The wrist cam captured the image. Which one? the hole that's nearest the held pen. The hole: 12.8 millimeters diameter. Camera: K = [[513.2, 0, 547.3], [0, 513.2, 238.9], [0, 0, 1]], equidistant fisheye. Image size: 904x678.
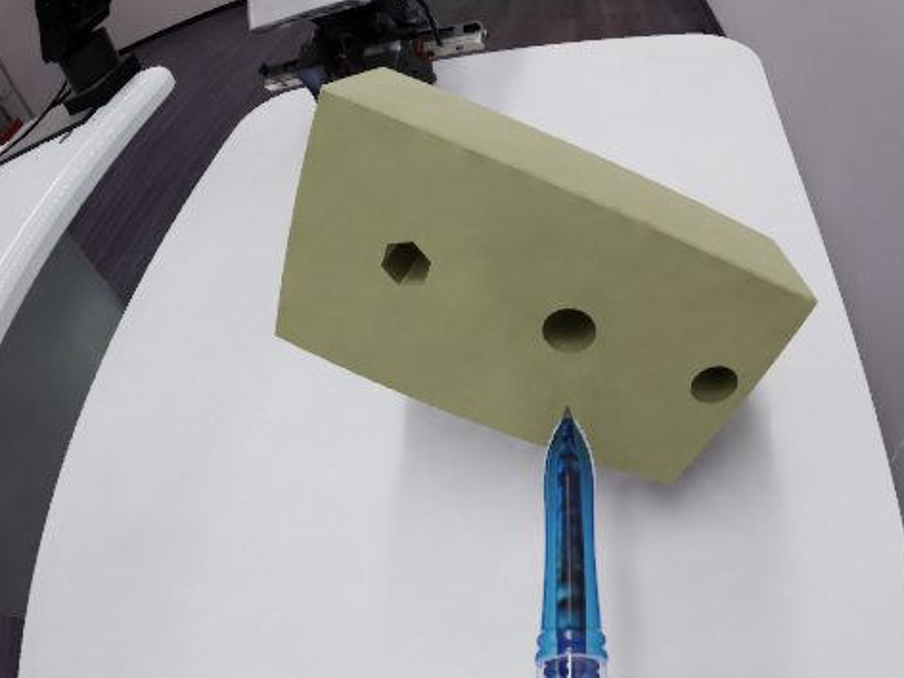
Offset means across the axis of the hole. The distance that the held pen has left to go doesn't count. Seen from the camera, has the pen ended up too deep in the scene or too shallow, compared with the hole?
Too deep
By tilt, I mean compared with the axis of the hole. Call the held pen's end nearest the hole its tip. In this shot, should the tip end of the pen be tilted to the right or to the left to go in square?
It should be tilted to the right.
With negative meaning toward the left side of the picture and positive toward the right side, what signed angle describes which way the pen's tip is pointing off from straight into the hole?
-3°
